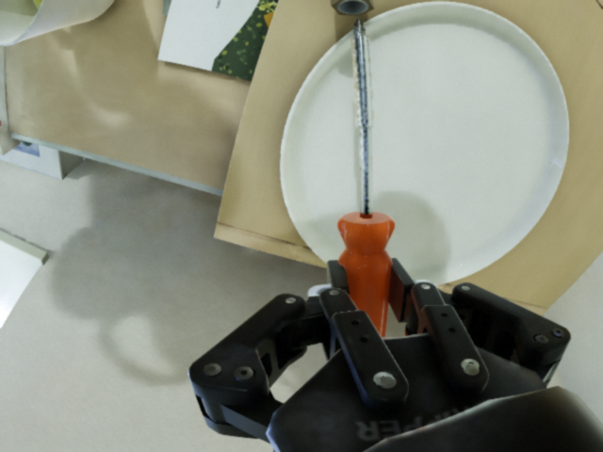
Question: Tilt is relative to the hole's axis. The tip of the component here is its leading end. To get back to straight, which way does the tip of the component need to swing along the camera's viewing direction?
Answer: Away from the camera

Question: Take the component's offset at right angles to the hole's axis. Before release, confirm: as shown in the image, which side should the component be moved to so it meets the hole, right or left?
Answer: Left

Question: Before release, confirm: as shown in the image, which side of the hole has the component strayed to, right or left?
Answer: Right

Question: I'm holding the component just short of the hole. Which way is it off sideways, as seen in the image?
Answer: Right.

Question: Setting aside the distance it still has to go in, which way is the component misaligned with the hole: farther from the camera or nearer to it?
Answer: Farther

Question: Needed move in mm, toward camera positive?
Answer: 2.9 mm
